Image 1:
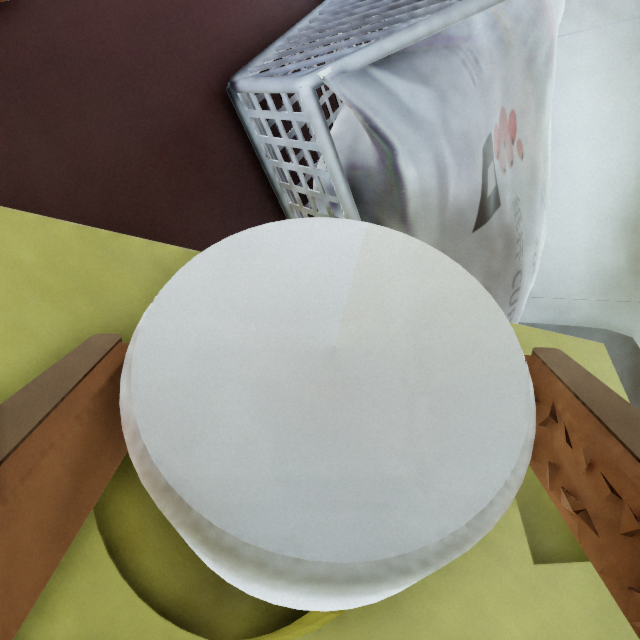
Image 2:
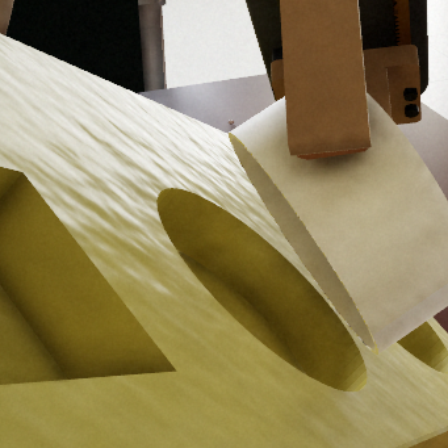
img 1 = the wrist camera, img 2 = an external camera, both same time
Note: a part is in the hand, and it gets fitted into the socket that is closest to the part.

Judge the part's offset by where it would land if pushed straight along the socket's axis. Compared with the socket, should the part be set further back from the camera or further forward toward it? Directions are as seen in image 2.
Further back

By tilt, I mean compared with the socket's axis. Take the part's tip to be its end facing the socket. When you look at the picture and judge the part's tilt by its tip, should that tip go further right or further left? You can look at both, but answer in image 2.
The tip should go further right.

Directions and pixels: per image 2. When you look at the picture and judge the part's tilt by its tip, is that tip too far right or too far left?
The tip is too far left.

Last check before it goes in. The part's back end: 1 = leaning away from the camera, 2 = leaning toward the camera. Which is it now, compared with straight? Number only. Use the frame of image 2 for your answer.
1
